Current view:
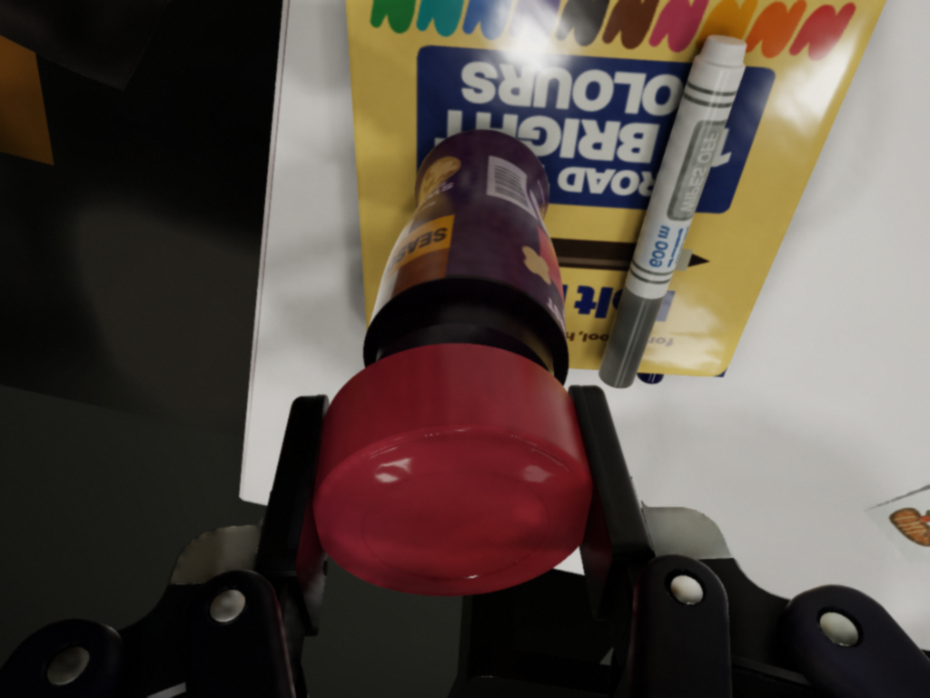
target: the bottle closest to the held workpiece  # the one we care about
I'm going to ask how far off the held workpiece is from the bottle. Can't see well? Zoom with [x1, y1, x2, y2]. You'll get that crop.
[280, 140, 750, 610]
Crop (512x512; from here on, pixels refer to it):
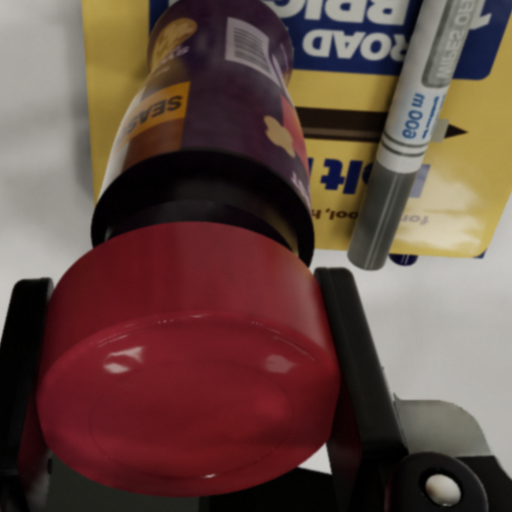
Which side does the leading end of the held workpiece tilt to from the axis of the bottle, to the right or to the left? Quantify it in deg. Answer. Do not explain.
Left, 6.9 deg
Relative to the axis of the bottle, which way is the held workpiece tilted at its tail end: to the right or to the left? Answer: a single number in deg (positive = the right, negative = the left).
6.9
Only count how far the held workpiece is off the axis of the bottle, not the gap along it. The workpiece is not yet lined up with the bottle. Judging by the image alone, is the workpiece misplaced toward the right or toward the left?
Toward the left
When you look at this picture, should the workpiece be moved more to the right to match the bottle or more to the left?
right
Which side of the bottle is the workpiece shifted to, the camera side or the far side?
The camera side, 7 mm.
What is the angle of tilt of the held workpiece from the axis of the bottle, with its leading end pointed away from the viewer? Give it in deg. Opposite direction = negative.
-0.8
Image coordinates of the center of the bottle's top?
(198, 280)
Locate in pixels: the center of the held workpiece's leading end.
(186, 325)
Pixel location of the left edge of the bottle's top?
(97, 270)
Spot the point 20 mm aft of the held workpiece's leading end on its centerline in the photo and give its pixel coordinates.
(191, 420)
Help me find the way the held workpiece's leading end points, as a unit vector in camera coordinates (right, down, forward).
[-0.06, -0.65, 0.76]
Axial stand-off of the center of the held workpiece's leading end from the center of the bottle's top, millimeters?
19 mm
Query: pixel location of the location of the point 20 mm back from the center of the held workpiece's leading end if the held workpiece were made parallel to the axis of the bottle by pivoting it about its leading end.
(176, 419)
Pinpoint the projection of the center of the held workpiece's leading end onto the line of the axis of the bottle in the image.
(191, 352)
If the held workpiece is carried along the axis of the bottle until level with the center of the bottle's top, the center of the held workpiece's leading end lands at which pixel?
(194, 254)
